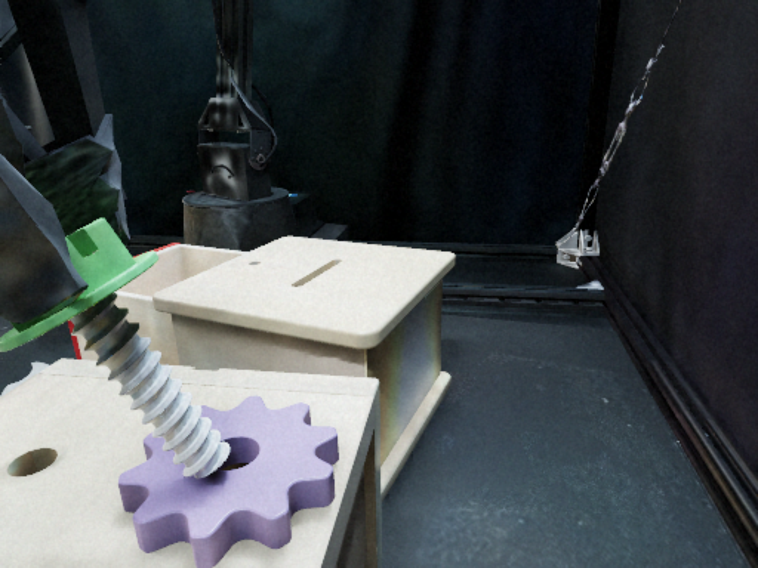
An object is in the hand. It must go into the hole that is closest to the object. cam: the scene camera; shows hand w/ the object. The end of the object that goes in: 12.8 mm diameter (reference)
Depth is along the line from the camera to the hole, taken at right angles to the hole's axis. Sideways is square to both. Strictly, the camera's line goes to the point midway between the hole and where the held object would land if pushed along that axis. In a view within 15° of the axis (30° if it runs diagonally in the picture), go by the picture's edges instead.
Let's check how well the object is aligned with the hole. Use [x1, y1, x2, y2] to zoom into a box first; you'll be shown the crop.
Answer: [50, 288, 330, 568]
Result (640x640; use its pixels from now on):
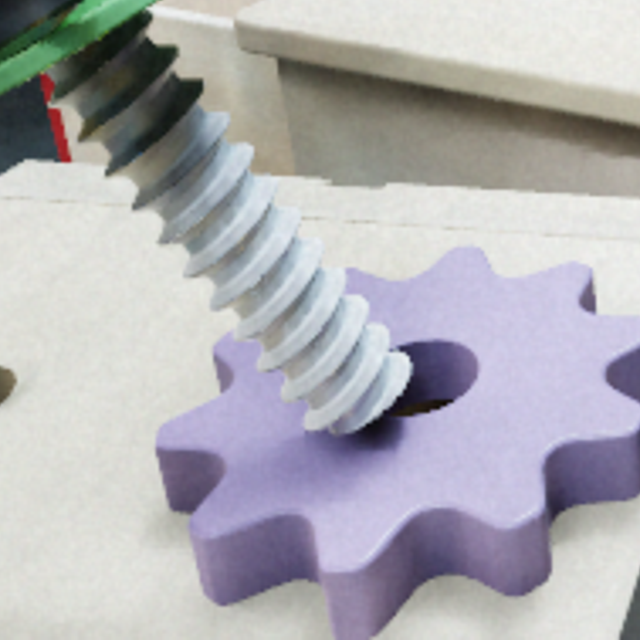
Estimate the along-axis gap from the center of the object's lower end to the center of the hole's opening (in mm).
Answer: 3.7 mm
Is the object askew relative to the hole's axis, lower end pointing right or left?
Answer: right
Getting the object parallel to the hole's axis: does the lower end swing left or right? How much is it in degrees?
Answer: left, 24°
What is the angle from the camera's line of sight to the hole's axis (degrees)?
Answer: 54°
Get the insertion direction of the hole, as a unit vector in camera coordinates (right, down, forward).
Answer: [0.02, 0.94, 0.34]
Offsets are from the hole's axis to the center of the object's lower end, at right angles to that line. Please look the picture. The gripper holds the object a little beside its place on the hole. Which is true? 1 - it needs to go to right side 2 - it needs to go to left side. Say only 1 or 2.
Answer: 1
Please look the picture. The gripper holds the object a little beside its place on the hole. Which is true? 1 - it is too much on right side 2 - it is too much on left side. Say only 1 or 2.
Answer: 2
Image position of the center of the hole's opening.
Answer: (418, 375)
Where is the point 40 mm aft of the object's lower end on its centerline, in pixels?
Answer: (129, 85)
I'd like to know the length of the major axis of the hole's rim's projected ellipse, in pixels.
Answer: 125 px
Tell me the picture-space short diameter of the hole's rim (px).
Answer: 71 px
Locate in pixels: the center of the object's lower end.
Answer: (367, 396)
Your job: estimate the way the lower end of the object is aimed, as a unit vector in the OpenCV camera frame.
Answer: [0.45, 0.83, 0.32]
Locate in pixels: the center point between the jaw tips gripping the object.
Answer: (63, 5)
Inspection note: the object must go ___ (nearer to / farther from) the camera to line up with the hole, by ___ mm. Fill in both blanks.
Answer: Farther from, 6.5 mm
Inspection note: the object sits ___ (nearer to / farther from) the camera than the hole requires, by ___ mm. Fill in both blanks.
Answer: Nearer to, 6.5 mm
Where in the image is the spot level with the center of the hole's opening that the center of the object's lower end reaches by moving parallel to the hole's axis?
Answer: (372, 425)
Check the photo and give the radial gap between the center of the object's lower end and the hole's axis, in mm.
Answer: 8.4 mm
